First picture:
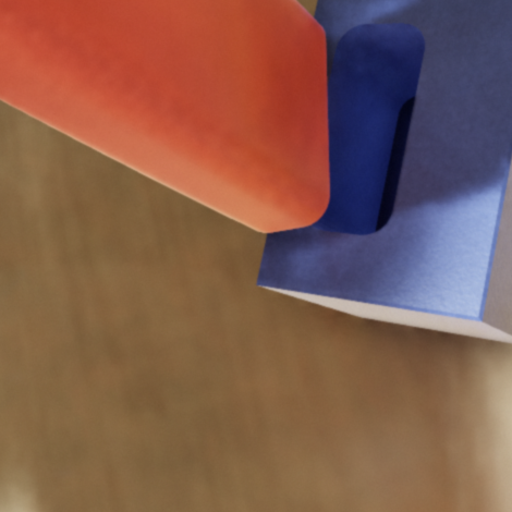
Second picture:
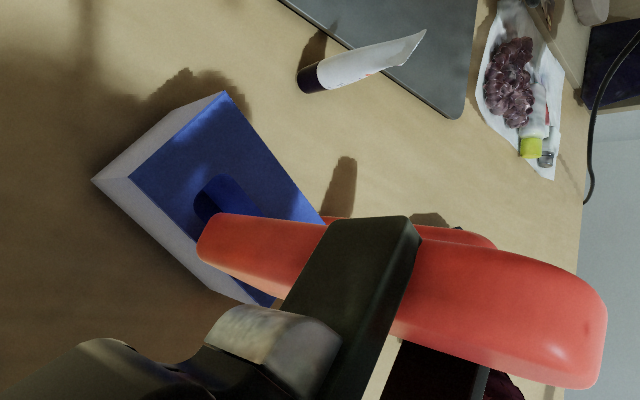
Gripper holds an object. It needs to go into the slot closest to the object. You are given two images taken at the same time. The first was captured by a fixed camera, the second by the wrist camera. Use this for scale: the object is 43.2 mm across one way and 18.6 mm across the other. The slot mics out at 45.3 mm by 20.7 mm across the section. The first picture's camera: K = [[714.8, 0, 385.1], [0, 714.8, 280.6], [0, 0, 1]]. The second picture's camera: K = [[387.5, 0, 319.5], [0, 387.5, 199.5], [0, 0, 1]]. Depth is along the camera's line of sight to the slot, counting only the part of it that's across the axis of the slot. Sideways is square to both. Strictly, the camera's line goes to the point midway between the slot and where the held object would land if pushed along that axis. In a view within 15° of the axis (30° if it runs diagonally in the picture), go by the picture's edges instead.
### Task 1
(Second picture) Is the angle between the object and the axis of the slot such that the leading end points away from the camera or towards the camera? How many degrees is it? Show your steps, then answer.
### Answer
Leading end at (249, 256)
50 mm back along its center line: (342, 278)
If it were straight, that would be at (344, 278)
The difference has a component of 1.6 px towards the camera
At about 2.43 px/mm, that's 1.6 / 2.43 = 0.7 mm
Its rear end leans asin(0.7 / 50) = 1° that way, so its leading end points away from the camera
So: away, 1°
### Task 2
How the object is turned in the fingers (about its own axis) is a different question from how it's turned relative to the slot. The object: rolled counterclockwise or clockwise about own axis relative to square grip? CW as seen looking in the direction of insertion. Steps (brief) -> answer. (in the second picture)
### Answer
Across its leading end, its midline runs from (238, 279) to (260, 234)
Square in the fingers, that would run from (233, 276) to (263, 237)
So it's rolled about 14° counterclockwise
So: counterclockwise
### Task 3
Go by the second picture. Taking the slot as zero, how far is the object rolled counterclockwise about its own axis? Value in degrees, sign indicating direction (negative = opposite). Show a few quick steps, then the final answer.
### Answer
Across its leading end, its midline runs from (238, 279) to (260, 234)
Matched to the slot, that would run from (233, 275) to (264, 237)
So it's rolled about 15° counterclockwise
So: 15
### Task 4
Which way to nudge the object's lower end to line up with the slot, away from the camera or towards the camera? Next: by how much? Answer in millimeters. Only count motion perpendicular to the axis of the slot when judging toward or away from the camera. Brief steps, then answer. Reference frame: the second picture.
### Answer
The second picture: leading end at (249, 256), slot at (242, 225)
The first picture: leading end at (287, 125), slot at (363, 126)
Let g be the gap along the axis, d the offset away from the second picture's camera, and s the offset downward in the second picture
s ≈ 11.2 mm
In the second picture it looks 4.2 mm out along the axis: 0.52 g + 0.85 d - 0.06 s = 4.2
In the first picture it looks 11.4 mm out along the axis: 0.55 g - 0.76 d + 0.35 s = 11.4
Solving: g = 11.7 mm, d = -1.4 mm
So: away, 1.4 mm
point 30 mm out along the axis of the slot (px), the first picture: (289, 60)
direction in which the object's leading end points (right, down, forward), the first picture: [0.39, 0.19, 0.90]
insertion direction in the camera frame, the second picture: [-0.67, -0.02, 0.74]
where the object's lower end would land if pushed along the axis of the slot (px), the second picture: (233, 252)
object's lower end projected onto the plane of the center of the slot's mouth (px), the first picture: (315, 145)
